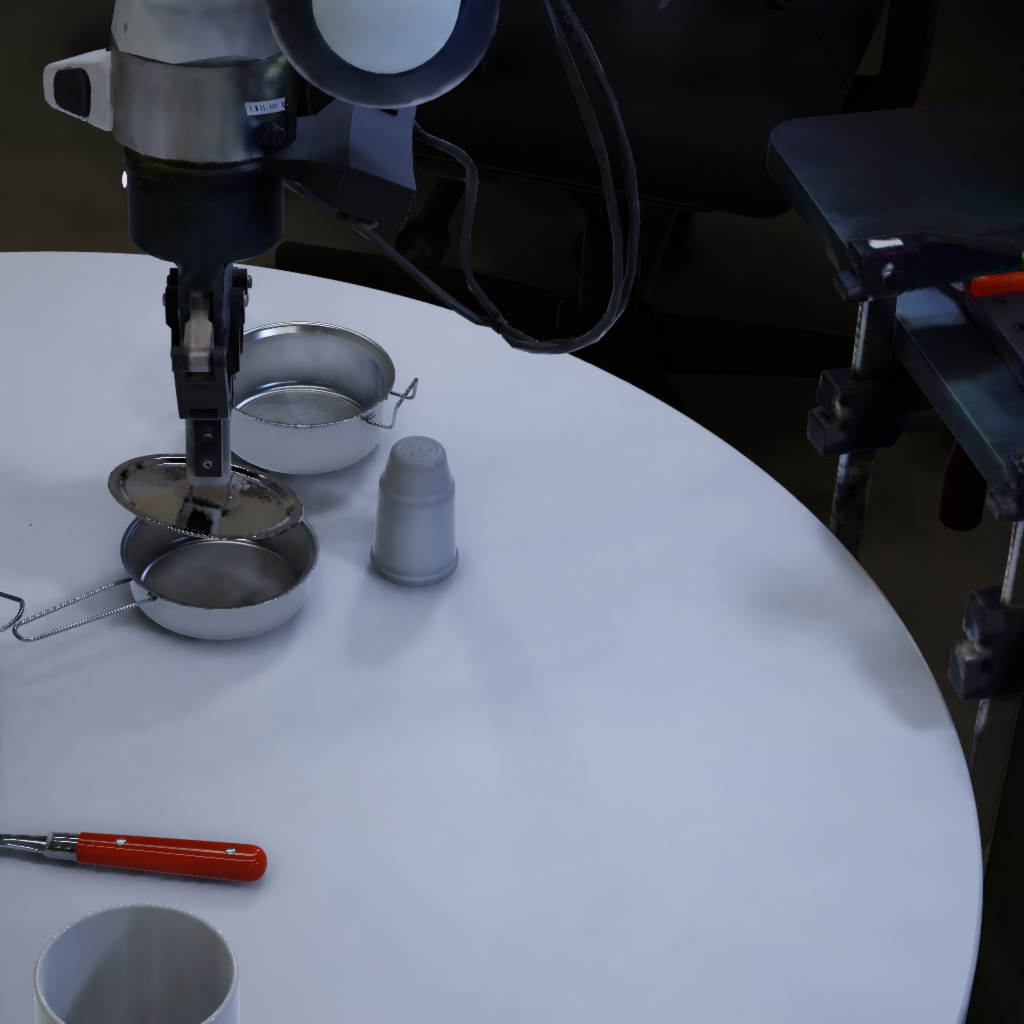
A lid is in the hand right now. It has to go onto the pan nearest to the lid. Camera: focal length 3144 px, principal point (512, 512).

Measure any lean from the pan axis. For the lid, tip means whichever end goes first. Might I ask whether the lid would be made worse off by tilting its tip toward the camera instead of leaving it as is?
Yes
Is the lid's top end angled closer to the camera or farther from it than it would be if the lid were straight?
It's angled farther from the camera.
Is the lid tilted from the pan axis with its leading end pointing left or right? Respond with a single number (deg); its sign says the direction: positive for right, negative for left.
-9
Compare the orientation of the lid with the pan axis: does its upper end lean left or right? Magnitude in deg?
9 degrees right
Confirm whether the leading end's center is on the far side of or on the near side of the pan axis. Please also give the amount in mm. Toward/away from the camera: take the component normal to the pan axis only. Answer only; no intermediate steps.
13.2 mm to the far side
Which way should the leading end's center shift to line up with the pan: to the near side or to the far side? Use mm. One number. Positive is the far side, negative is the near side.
-13.2
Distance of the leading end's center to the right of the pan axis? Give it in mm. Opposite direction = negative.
-6.0
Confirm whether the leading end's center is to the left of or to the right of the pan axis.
left
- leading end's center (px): (207, 497)
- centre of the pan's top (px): (220, 547)
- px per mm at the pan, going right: 2.0
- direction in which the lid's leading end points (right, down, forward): [-0.19, 0.90, 0.39]
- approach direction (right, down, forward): [-0.05, 0.80, 0.59]
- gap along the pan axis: 21.8 mm
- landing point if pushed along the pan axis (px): (208, 532)
